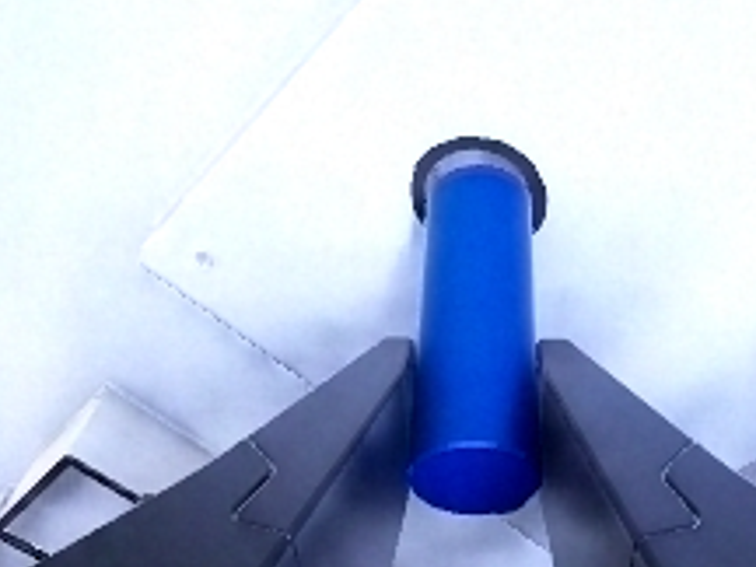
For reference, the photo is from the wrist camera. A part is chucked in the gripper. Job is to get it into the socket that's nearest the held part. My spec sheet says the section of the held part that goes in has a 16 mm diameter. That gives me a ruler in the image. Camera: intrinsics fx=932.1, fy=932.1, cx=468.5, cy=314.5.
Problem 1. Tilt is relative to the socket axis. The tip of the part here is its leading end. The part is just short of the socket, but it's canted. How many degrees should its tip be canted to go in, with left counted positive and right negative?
-8.5°
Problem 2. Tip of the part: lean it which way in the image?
Right
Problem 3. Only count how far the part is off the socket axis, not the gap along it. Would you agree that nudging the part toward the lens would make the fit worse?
Yes
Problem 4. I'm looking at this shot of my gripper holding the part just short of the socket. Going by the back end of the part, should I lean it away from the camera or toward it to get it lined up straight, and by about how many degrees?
Toward the camera, 7.0°
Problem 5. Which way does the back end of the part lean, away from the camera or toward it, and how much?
Away from the camera, 7.0 degrees.
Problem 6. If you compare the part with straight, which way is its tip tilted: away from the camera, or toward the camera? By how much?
Toward the camera, 7.0 degrees
